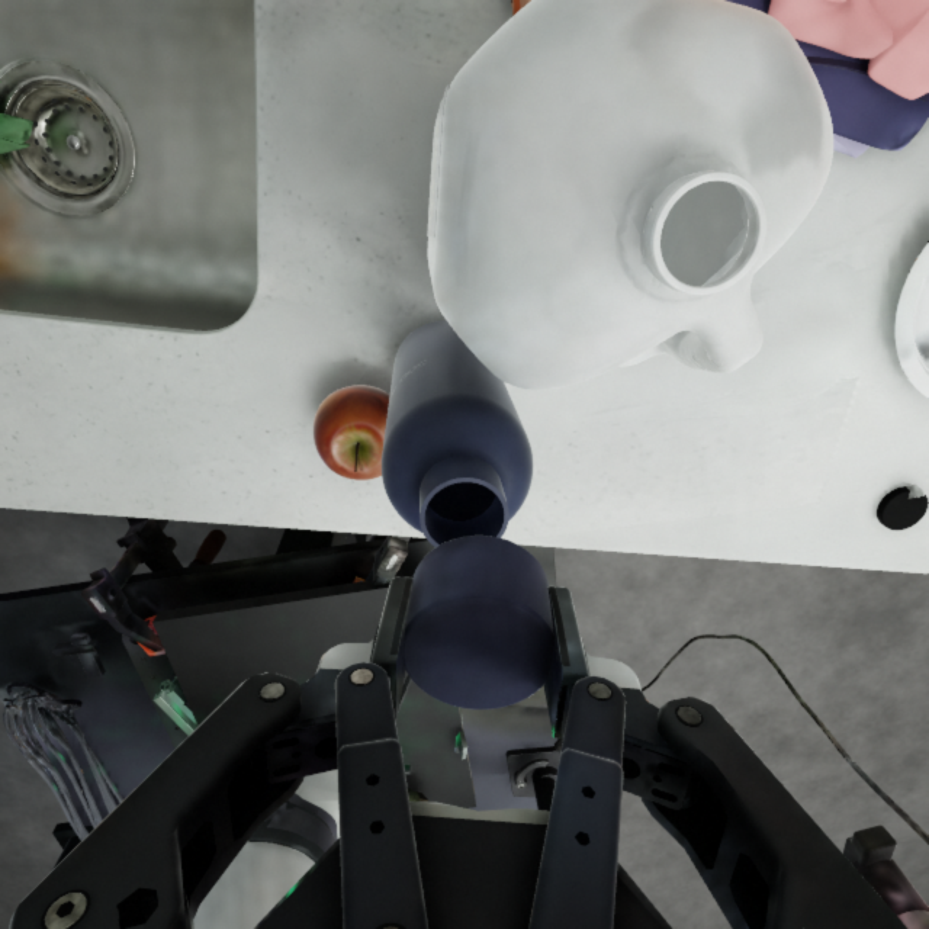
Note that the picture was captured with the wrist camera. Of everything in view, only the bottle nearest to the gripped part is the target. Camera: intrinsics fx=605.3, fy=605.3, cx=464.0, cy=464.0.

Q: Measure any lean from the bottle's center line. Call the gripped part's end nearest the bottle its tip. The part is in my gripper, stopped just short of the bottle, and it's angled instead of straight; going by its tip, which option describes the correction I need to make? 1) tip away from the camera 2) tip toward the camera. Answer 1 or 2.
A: 1
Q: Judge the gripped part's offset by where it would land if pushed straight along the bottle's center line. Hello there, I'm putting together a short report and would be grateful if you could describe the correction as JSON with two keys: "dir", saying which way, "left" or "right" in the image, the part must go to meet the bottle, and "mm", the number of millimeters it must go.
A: {"dir": "left", "mm": 1.7}
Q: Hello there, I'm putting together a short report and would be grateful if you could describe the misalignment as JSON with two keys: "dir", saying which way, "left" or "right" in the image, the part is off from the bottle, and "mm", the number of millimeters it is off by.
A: {"dir": "right", "mm": 1.7}
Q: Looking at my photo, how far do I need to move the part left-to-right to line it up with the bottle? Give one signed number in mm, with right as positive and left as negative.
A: -1.7 mm
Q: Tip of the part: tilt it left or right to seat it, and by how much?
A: Left by 7°
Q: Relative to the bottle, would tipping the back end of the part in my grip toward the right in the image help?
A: Yes
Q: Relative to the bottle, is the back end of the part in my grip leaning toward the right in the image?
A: No
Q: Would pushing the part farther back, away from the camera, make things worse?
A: No
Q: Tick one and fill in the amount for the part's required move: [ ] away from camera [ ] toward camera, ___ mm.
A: Away from camera, 9.2 mm
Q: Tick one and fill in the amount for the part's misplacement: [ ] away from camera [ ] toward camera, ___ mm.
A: Toward camera, 9.2 mm
